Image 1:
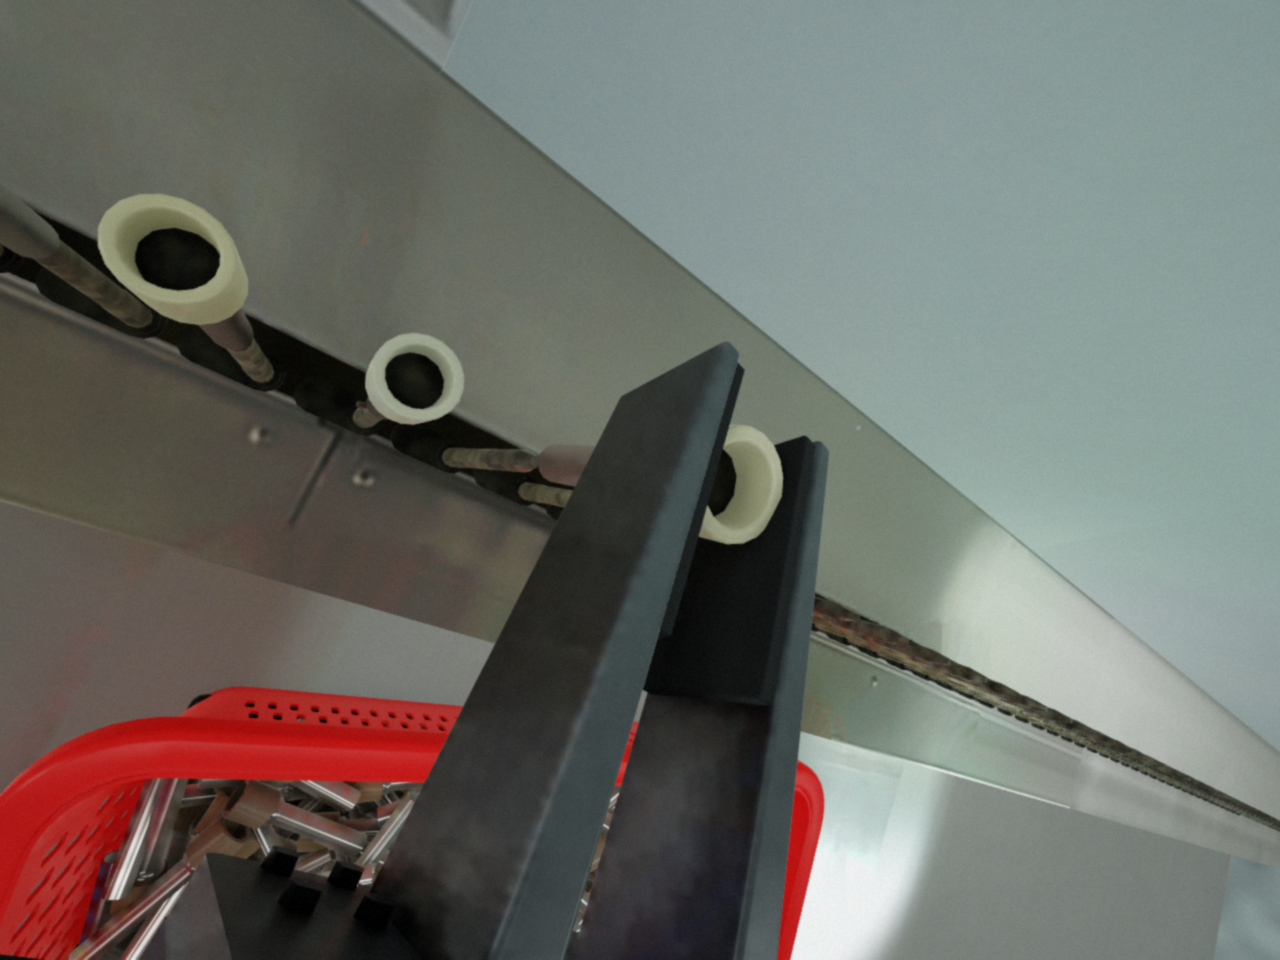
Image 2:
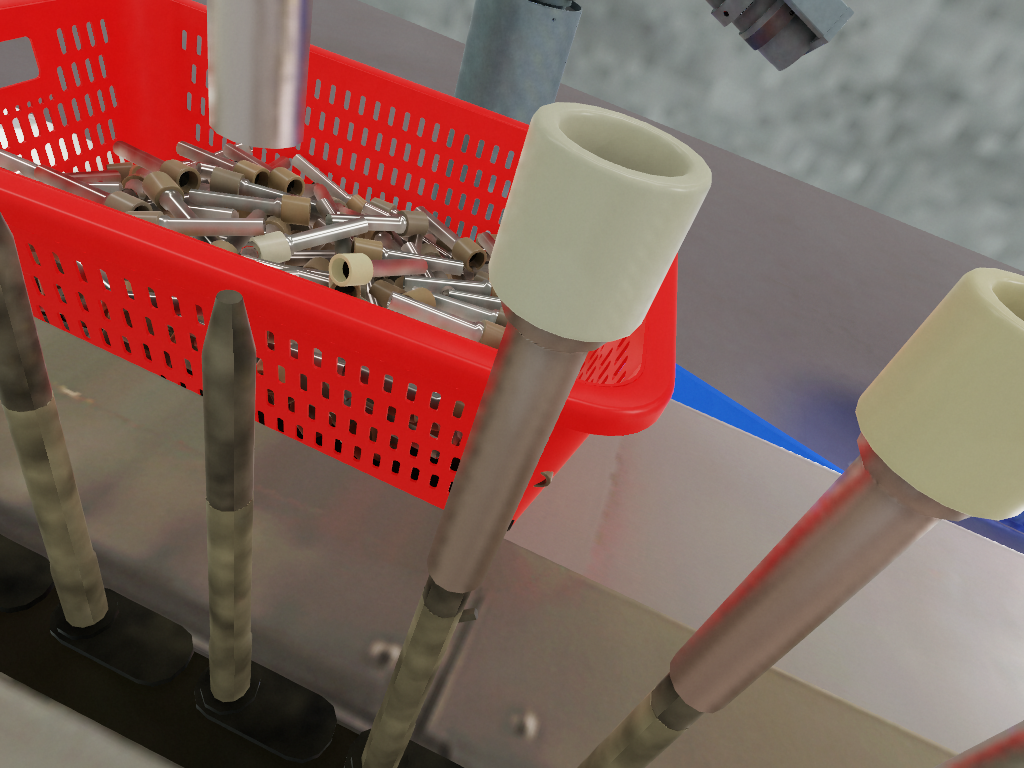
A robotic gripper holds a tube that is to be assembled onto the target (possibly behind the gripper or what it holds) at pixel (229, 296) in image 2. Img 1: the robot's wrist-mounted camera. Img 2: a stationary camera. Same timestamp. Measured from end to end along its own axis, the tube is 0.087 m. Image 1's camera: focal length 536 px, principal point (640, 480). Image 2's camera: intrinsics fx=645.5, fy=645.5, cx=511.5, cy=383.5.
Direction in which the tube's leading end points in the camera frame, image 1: [-0.52, -0.07, 0.85]
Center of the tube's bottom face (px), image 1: (556, 463)
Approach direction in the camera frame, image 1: [-0.51, -0.05, 0.86]
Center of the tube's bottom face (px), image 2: (257, 129)
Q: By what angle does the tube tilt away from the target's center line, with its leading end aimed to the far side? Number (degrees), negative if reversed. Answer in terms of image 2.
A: -1
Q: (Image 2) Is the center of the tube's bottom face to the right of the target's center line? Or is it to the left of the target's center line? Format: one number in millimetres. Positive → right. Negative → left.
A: +4
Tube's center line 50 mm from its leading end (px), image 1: (636, 472)
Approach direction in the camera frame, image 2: [-0.27, 0.73, 0.63]
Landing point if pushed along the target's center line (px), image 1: (525, 461)
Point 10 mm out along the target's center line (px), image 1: (545, 461)
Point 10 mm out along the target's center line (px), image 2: (228, 243)
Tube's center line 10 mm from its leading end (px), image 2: (259, 52)
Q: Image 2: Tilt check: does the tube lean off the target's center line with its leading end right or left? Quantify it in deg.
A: 0°
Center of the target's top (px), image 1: (535, 461)
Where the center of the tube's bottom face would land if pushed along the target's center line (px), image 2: (253, 300)
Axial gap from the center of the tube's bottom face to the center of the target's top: 29 mm
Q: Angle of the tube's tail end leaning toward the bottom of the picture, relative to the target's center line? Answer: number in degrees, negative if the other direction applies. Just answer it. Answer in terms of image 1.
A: +1
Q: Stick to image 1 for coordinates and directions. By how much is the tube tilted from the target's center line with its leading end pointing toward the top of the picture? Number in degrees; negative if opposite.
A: +1
